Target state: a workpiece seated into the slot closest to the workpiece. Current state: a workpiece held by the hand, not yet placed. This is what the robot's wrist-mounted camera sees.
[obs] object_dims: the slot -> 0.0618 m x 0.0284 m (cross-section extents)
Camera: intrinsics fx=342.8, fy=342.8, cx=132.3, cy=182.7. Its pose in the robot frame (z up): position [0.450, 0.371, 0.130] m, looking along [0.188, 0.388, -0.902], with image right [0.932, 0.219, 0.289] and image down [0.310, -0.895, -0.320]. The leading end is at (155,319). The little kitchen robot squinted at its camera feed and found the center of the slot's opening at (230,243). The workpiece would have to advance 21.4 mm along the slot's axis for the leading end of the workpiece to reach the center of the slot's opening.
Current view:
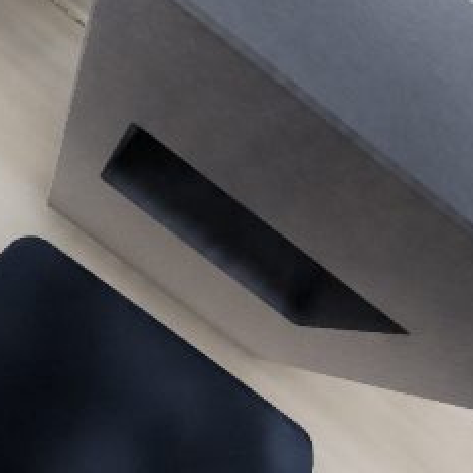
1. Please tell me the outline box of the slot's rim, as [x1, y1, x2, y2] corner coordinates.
[98, 120, 412, 335]
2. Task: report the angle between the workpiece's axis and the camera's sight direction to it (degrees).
89°
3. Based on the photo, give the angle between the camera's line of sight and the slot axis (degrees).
65°
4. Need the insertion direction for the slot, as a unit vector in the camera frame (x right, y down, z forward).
[0.53, -0.73, 0.43]
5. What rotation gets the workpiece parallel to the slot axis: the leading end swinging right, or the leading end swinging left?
Left
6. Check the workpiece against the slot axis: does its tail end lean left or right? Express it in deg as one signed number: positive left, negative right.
2
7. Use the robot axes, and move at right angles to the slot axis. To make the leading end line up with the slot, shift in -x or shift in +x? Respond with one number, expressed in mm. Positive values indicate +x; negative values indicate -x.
5
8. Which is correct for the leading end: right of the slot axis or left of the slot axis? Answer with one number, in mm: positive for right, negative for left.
-6
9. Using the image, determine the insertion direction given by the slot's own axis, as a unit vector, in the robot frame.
[0.35, 0.94, 0.00]
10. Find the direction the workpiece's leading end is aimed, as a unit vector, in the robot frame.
[0.33, 0.93, 0.15]
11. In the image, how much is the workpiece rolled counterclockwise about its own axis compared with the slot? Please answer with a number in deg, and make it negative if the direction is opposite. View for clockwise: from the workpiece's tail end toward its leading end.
-4
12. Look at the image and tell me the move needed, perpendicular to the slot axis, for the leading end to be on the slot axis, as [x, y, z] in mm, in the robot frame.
[5.3, -2.0, 1.2]
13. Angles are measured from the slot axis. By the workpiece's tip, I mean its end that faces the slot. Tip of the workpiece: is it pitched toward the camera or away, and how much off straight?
Toward, 8°
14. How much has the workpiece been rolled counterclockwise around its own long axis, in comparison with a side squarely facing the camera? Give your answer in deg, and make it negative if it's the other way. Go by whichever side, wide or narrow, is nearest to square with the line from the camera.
-23
